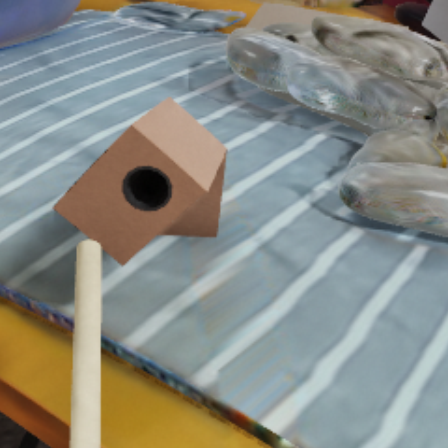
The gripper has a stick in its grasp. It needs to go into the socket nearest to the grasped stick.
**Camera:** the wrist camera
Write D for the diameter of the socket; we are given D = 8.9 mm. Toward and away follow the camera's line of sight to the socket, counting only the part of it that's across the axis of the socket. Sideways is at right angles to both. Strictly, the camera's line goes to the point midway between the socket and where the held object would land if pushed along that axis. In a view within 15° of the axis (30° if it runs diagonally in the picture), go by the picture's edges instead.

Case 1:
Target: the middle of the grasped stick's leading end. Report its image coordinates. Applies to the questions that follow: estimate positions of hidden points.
x=89, y=245
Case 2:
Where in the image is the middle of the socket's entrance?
x=147, y=188
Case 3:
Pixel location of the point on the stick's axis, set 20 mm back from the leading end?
x=87, y=321
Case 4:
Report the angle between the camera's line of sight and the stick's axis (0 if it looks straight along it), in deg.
42
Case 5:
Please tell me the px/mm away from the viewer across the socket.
4.4
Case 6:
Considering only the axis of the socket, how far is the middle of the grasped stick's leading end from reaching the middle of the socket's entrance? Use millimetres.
19 mm
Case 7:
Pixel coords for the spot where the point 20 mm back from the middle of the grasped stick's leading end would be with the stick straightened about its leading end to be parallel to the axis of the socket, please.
x=57, y=286
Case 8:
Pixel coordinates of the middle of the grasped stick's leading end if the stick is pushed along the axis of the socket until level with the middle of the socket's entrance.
x=112, y=215
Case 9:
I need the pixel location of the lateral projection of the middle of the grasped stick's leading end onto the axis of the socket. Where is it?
x=127, y=215
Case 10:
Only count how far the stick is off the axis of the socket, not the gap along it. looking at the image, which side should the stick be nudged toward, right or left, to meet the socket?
right
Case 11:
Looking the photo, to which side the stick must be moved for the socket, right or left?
Right
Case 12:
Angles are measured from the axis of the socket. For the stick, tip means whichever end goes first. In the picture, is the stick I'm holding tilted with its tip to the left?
Yes
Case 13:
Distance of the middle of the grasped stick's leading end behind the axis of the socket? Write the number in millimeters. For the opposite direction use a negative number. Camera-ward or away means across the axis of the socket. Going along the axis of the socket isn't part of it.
10
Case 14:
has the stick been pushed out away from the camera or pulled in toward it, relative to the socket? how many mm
pushed out away from the camera, 10 mm
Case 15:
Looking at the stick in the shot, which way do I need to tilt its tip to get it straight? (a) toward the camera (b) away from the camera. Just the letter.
b
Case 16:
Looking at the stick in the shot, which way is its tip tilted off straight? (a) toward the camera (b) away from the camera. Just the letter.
a
